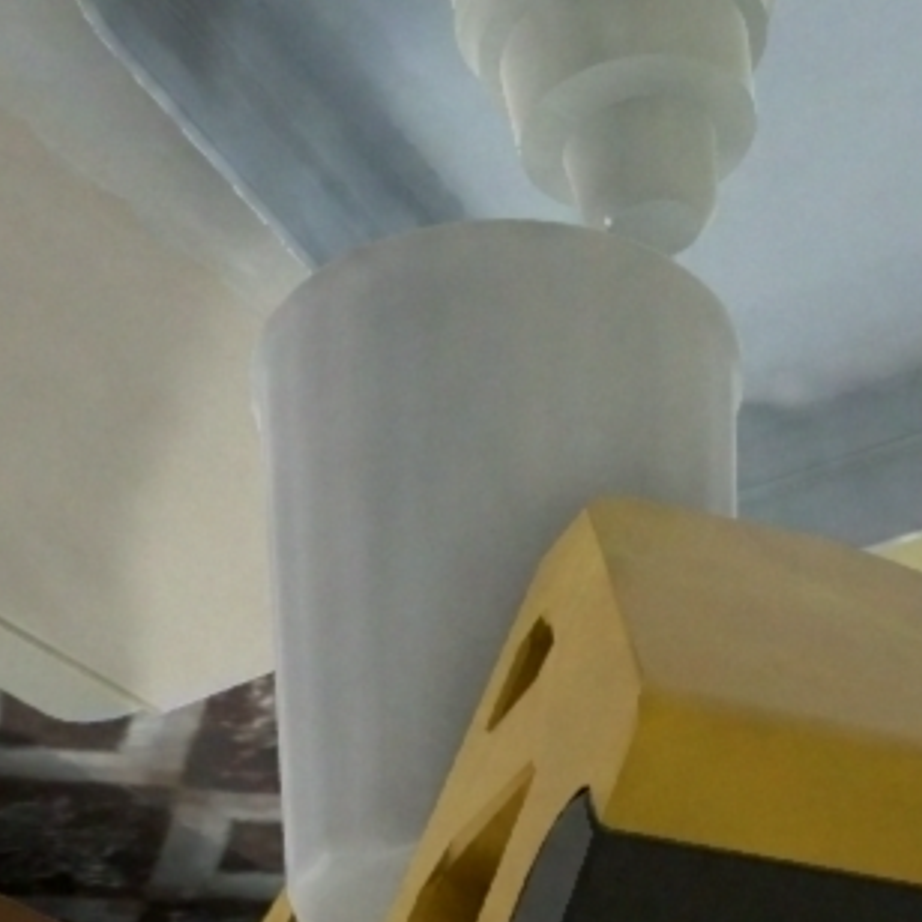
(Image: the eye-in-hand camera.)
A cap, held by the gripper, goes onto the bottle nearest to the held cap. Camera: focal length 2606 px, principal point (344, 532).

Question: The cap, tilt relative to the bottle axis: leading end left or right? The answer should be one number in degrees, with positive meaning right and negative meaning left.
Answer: 3.5
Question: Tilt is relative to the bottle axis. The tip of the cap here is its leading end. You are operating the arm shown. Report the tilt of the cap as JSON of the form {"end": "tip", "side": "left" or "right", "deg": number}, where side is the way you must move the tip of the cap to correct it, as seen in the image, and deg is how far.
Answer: {"end": "tip", "side": "left", "deg": 3.5}
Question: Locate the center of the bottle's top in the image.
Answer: (653, 231)
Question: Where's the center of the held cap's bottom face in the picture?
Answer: (495, 367)
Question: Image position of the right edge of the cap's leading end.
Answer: (742, 345)
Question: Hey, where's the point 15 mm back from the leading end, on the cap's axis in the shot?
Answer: (504, 625)
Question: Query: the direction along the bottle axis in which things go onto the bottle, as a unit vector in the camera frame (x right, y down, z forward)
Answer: [-0.06, -0.84, 0.54]
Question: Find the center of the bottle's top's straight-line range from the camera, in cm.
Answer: 13.8 cm
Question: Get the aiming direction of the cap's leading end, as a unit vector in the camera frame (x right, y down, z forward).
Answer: [0.00, -0.85, 0.53]
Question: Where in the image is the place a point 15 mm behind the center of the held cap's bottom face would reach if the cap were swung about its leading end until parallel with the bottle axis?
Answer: (523, 622)
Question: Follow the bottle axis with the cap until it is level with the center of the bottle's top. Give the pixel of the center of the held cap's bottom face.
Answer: (481, 241)
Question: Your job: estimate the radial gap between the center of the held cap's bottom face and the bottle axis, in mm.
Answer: 9 mm
